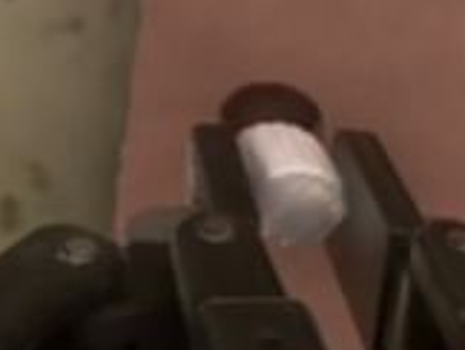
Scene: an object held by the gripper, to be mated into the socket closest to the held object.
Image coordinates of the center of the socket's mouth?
(270, 125)

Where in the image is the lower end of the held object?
(272, 164)

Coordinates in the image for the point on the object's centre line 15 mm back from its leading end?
(294, 204)

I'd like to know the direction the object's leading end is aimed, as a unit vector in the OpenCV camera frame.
[-0.08, -0.29, 0.95]

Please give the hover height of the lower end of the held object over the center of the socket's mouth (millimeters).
18.4 mm

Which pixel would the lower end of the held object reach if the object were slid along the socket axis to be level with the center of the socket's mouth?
(269, 123)

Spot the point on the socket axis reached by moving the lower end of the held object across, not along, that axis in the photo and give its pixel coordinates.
(272, 166)

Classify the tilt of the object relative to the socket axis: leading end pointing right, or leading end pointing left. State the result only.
left

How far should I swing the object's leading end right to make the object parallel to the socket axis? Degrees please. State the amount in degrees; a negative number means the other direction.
12

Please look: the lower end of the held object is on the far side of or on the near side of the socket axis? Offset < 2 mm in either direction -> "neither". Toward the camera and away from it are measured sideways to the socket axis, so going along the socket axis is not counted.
neither
